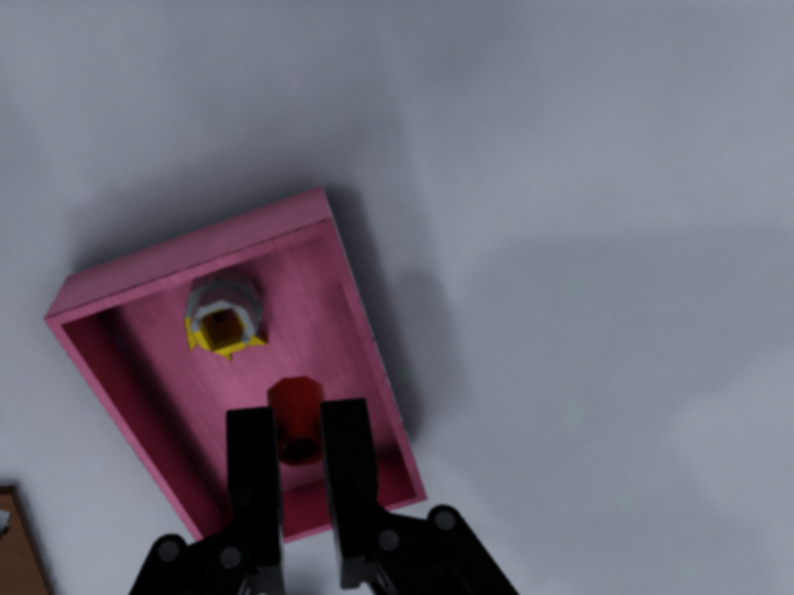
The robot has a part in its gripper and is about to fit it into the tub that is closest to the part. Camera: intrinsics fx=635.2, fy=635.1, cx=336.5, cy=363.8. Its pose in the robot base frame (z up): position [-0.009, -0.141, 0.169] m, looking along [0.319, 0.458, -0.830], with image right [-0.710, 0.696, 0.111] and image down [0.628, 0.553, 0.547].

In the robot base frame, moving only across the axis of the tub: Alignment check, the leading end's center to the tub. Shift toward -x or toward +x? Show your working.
Move to the right ≈ -12.6 mm, along [-0.72, 0.69, 0.00]
Move further from the camera ≈ 27.9 mm, along [0.69, 0.72, 0.00]
x: -12.6 × -0.72 + 27.9 × 0.69 = 28.3 mm
Final answer: +x
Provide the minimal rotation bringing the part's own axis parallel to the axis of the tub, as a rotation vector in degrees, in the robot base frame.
[12, -11, 0]
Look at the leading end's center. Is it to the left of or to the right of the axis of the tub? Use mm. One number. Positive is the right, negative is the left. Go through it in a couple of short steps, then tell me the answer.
Leading end at (311, 401), tub at (261, 422)
Gap along the axis ≈ 29.6 mm
Pushed straight in, it lands at (302, 333)
Its miss has a component of 46.8 px to the right
Scale that way ≈ 3.73 px/mm
Offset = 46.8 / 3.73 = 12.5 mm
Final answer: 12.5
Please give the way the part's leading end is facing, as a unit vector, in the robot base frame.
[-0.18, -0.20, -0.96]
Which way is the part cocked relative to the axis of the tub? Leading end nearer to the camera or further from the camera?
Nearer
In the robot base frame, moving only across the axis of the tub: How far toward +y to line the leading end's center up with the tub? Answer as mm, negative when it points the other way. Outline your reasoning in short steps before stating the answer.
Move to the right ≈ -12.6 mm, along [-0.72, 0.69, 0.00]
Move further from the camera ≈ 27.9 mm, along [0.69, 0.72, 0.00]
y: -12.6 × 0.69 + 27.9 × 0.72 = 11.4 mm
Final answer: 11.4
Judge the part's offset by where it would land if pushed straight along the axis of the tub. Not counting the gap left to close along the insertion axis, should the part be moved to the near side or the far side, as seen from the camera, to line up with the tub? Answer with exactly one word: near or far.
far
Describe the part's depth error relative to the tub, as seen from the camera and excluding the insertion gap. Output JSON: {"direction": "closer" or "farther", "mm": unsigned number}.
{"direction": "closer", "mm": 27.9}
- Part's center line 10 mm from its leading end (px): (316, 439)
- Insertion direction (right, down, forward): [-0.11, -0.55, 0.83]
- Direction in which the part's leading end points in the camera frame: [-0.12, -0.75, 0.65]
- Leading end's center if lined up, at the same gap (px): (263, 498)
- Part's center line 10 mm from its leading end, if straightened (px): (315, 430)
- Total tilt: 16°
